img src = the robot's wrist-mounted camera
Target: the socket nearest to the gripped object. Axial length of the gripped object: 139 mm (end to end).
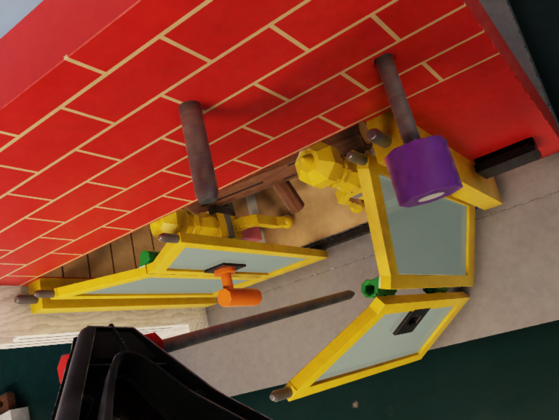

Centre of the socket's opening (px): [369, 288]
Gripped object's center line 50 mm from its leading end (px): [286, 312]
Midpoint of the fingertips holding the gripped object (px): [103, 357]
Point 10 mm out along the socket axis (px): [359, 288]
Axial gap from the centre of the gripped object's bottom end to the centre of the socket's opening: 25.5 mm
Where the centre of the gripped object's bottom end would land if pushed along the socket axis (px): [377, 293]
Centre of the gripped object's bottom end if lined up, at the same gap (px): [344, 288]
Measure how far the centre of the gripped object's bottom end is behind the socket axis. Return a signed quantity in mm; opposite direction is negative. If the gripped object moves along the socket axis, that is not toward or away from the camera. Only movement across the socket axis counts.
-4.4
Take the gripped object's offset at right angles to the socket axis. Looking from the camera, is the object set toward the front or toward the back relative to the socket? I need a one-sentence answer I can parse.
It is set toward the front.
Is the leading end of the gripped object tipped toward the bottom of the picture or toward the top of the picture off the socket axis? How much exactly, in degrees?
Up, 8°
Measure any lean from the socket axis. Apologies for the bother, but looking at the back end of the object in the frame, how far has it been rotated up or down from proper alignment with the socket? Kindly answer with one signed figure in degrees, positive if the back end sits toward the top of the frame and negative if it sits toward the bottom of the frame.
-8°
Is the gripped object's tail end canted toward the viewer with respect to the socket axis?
No
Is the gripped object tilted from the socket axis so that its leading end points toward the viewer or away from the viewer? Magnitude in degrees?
Toward, 3°
